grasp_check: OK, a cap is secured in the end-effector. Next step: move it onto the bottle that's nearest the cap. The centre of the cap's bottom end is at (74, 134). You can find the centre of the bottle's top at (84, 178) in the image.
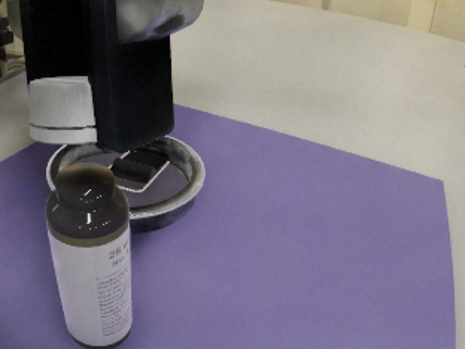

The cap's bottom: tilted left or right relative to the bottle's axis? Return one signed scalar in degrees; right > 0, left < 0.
-1

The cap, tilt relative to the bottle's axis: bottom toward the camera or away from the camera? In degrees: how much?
Toward, 16°

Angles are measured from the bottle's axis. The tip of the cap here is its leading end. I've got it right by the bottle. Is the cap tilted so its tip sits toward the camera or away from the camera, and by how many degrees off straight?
Tip toward the camera, 16°

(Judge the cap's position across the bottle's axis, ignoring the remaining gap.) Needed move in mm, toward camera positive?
-2.6 mm

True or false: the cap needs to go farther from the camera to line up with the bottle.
True
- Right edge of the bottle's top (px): (114, 175)
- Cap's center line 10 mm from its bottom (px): (72, 93)
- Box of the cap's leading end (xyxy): [30, 125, 118, 145]
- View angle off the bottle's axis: 56°
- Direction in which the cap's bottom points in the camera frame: [-0.01, 0.98, 0.21]
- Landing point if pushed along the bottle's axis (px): (78, 184)
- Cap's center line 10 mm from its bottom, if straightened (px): (72, 96)
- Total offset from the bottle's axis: 3.2 mm
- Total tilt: 16°
